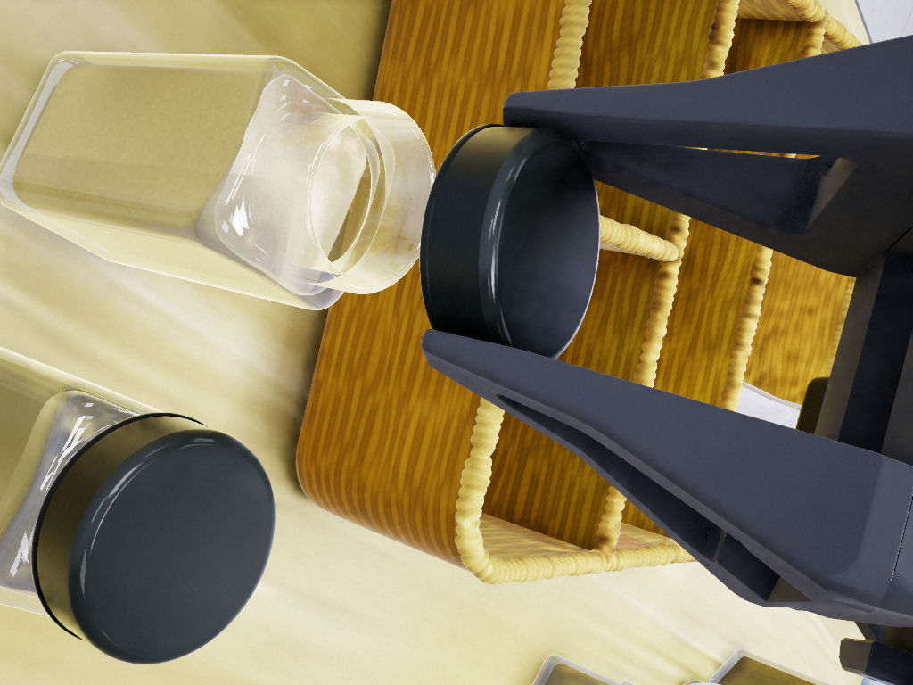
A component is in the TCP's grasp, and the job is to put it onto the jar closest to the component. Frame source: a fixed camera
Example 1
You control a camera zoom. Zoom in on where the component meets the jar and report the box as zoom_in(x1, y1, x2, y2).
zoom_in(190, 0, 680, 490)
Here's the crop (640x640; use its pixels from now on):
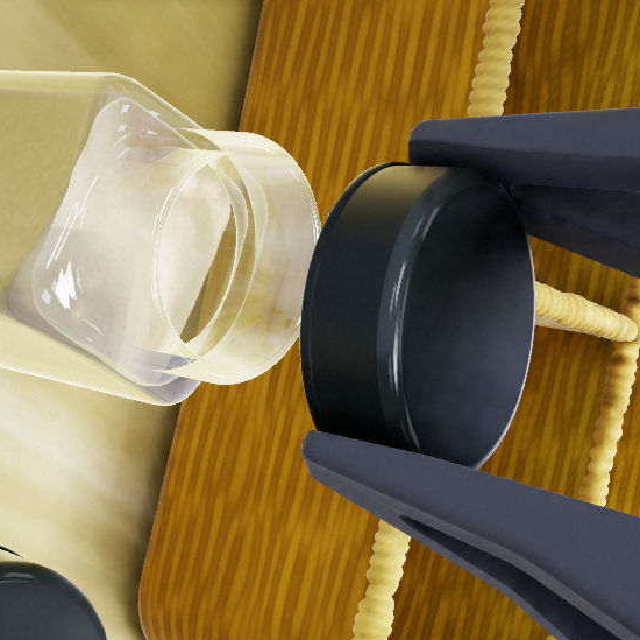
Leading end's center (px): (386, 321)
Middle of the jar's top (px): (243, 262)
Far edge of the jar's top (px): (325, 276)
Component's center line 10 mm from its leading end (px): (449, 327)
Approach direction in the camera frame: [-0.75, -0.19, 0.63]
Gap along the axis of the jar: 26.8 mm
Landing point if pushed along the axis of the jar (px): (249, 297)
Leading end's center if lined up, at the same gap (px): (380, 282)
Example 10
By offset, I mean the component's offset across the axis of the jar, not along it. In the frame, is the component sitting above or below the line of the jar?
Below
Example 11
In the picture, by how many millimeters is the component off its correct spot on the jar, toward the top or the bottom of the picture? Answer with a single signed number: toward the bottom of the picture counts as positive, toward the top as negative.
+5.1 mm
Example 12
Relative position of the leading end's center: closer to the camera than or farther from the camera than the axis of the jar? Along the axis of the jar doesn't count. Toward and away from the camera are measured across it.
Farther
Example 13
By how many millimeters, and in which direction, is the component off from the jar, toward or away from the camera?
2.6 mm away from the camera
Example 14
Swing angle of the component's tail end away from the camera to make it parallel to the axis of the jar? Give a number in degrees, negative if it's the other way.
-8
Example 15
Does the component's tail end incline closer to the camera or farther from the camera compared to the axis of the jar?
Farther
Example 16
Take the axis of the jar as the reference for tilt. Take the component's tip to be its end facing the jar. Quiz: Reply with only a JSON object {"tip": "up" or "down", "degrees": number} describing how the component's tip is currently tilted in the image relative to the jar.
{"tip": "down", "degrees": 3}
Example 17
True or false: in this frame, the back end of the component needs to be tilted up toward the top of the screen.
False
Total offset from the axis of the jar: 5.7 mm
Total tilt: 9°
